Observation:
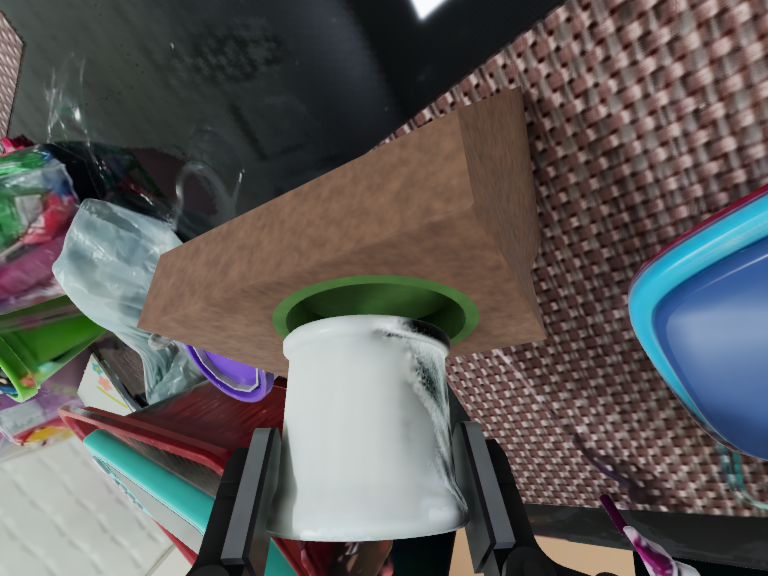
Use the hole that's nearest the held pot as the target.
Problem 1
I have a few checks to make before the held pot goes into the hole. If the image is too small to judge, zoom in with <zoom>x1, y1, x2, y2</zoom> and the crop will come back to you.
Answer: <zoom>180, 210, 530, 560</zoom>
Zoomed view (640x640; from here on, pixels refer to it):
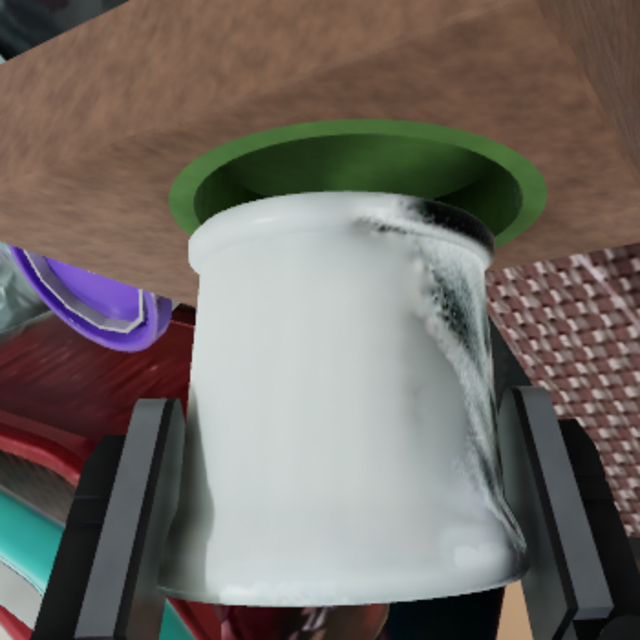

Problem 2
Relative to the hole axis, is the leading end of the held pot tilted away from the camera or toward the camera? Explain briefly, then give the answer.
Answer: If it were straight, the held pot would be seen about 69° from end-on
It's seen about 73° from end-on
Its tail end leans 73 - 69 = 4° away from the camera, so its leading end points toward the camera
Answer: toward

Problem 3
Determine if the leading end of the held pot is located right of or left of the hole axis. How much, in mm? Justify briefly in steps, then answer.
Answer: Leading end at (343, 243), hole at (358, 215)
Gap along the axis ≈ 2.7 mm
Pushed straight in, it lands at (343, 232)
Its miss has a component of 15.8 px left
Scale that way ≈ 4.69 px/mm
Offset = 15.8 / 4.69 = 3.4 mm
Answer: left, 3.4 mm

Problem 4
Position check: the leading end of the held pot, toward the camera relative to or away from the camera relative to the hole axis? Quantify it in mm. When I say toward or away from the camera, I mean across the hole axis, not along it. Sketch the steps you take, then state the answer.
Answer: Leading end at (343, 243), hole at (358, 215)
Gap along the axis ≈ 2.7 mm
Pushed straight in, it lands at (343, 232)
Its miss has a component of 16.8 px away from the camera
Scale that way ≈ 1.83 px/mm
Offset = 16.8 / 1.83 = 9.2 mm
Answer: away, 9.2 mm

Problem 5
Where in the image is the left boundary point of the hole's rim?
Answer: (195, 216)

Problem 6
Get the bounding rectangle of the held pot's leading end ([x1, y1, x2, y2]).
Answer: [191, 189, 492, 280]

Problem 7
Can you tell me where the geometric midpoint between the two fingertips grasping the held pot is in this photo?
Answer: (343, 427)

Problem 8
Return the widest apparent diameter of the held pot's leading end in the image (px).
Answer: 301 px

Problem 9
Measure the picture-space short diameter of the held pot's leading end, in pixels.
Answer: 92 px

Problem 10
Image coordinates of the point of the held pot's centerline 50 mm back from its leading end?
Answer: (343, 503)

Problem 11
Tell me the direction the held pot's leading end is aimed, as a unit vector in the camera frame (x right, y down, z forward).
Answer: [-0.02, -0.90, 0.43]

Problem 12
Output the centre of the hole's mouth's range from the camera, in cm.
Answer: 14.3 cm

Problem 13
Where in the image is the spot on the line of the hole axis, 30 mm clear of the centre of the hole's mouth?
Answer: (360, 363)

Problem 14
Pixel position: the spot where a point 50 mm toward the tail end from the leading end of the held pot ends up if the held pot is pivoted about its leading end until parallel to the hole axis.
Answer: (343, 503)
